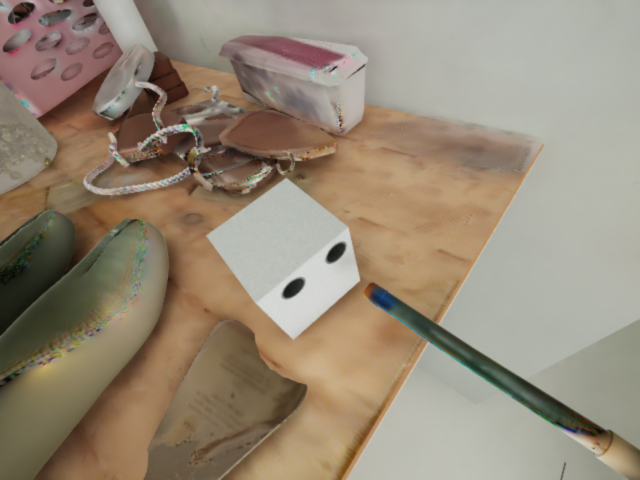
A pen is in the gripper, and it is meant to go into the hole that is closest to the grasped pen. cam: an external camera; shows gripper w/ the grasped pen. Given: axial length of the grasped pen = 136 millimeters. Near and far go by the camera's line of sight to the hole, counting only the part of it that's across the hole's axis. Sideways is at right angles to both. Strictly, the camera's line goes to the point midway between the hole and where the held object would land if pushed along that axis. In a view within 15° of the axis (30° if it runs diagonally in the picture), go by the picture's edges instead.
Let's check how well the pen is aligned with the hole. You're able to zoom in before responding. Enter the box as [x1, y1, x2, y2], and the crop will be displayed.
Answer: [300, 210, 430, 340]
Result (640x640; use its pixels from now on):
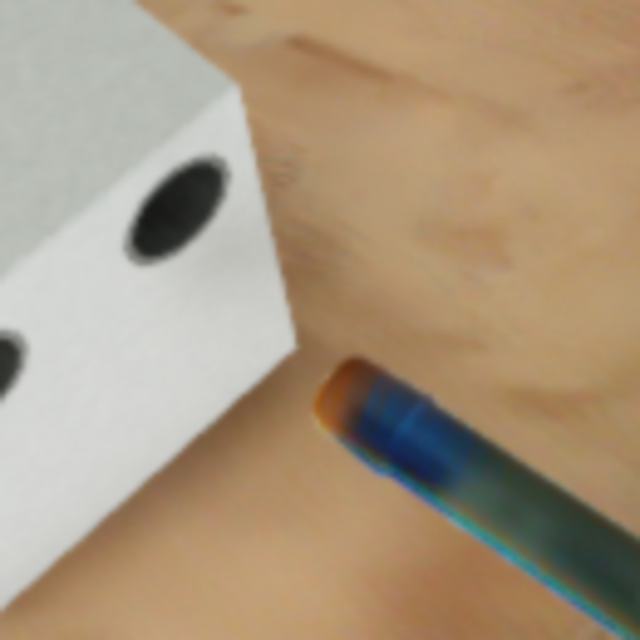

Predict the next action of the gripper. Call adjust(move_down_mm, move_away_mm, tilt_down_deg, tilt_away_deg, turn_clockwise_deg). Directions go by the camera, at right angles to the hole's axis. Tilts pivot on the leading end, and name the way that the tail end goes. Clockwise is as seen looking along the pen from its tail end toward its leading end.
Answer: adjust(-2.5, -6.6, 8, -3, 0)

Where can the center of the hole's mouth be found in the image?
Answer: (178, 211)

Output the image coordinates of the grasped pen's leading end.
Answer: (329, 383)

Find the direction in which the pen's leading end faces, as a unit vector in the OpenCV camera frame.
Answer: [-0.73, -0.46, 0.50]

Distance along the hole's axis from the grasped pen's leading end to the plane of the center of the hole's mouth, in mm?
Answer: 21.4 mm

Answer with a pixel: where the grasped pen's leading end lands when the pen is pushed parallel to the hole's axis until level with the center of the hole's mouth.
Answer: (184, 249)
